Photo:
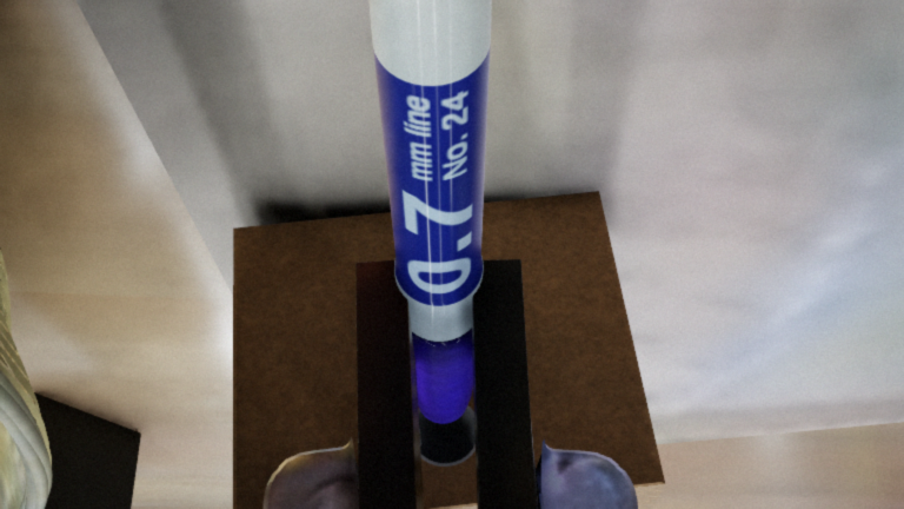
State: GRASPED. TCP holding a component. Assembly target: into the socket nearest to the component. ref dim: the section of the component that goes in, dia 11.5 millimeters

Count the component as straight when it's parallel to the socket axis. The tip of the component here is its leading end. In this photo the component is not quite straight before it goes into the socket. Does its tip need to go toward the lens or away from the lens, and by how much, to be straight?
Toward the lens, 5°

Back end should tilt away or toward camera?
away

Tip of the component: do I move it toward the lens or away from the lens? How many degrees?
Toward the lens, 5°
